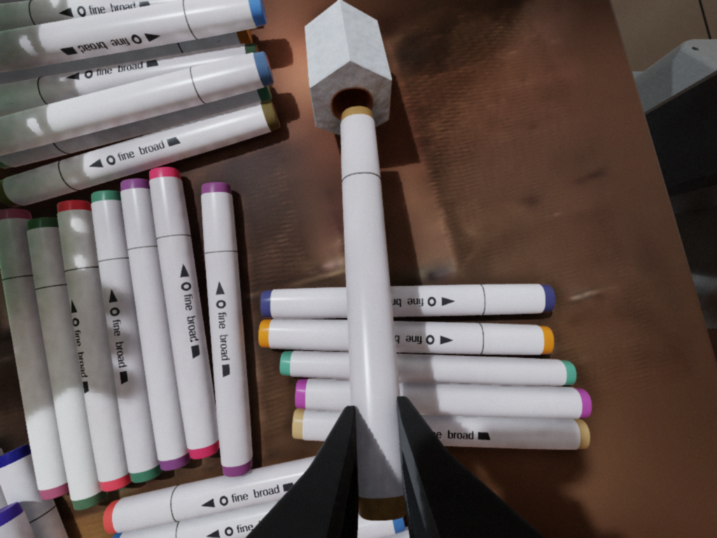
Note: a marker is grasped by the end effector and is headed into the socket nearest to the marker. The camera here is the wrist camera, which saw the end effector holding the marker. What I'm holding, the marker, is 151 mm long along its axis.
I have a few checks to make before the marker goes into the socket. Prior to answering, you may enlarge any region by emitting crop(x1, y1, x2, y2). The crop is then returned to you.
crop(240, 60, 420, 240)
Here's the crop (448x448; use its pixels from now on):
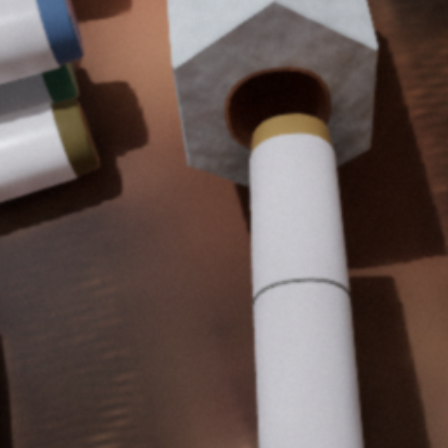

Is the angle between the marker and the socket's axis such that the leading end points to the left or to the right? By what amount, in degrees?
4.3° right

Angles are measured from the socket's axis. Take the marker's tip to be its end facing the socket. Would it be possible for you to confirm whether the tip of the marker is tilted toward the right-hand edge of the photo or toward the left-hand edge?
It is tilted toward the right-hand edge.

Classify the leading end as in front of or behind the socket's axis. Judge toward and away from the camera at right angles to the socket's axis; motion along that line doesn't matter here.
Behind

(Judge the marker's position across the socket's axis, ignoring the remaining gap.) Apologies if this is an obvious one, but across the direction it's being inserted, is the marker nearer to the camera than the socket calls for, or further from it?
further

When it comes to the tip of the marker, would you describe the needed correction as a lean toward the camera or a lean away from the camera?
Away

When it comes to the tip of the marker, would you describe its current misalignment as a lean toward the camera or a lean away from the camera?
Toward
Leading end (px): [291, 139]
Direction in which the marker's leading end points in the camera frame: [-0.05, -0.93, 0.37]
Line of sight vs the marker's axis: 44.5°
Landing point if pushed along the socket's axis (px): [290, 131]
